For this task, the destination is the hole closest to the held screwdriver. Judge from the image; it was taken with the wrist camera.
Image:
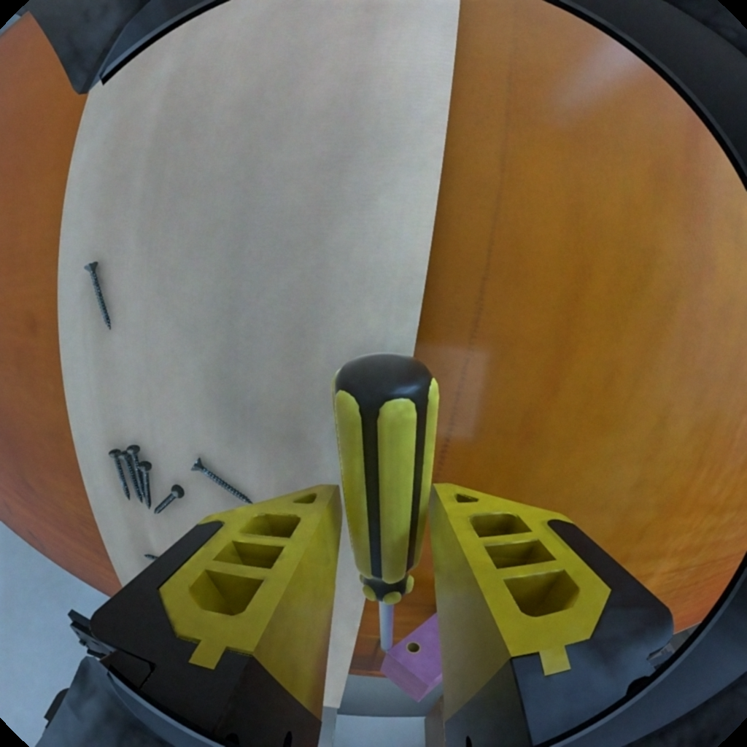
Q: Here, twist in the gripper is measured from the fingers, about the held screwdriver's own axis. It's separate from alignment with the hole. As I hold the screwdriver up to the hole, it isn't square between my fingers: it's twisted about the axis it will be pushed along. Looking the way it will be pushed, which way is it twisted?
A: Clockwise
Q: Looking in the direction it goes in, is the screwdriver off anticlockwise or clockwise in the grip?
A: clockwise
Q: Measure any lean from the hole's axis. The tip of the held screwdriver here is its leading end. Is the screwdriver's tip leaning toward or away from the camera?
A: It's leaning away from the camera.
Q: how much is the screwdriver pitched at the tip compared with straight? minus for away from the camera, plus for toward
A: -13°
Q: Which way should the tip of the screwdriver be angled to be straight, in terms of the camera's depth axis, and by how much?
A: Toward the camera, 13°
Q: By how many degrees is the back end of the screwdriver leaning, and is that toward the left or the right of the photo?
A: 4°, toward the left.
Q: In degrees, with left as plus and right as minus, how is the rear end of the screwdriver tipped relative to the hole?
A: +4°
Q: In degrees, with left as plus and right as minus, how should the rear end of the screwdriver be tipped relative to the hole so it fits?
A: -4°
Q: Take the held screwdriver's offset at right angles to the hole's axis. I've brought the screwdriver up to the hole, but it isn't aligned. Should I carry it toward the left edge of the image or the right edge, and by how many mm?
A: The right edge, 12.9 mm
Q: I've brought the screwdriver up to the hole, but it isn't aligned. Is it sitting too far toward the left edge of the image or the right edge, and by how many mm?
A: The left edge, 12.9 mm
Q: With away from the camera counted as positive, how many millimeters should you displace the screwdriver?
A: 11.1 mm
